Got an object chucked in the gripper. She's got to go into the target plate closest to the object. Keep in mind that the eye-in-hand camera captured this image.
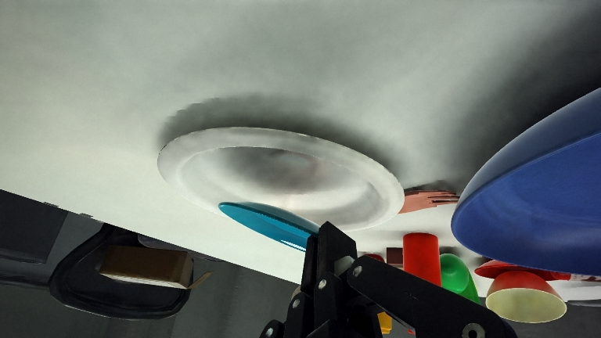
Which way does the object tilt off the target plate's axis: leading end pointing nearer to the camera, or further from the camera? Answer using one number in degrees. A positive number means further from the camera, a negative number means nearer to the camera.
-7
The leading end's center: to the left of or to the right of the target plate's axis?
Right
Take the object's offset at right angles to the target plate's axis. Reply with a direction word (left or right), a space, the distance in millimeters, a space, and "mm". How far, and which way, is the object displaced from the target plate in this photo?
right 11.4 mm
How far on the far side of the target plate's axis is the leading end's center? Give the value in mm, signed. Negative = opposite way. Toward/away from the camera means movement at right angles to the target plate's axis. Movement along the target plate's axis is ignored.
-16.7
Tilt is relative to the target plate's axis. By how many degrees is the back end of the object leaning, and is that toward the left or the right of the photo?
14°, toward the left.
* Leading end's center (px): (292, 222)
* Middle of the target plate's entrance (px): (279, 199)
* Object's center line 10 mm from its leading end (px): (286, 236)
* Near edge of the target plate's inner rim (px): (284, 150)
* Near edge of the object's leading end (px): (293, 211)
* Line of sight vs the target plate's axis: 69°
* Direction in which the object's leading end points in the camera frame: [0.37, -0.87, 0.34]
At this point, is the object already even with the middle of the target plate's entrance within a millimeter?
No
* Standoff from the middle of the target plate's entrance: 21.4 mm
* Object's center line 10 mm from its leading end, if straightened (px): (290, 237)
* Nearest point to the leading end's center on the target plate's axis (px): (274, 226)
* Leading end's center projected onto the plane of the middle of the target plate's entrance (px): (296, 193)
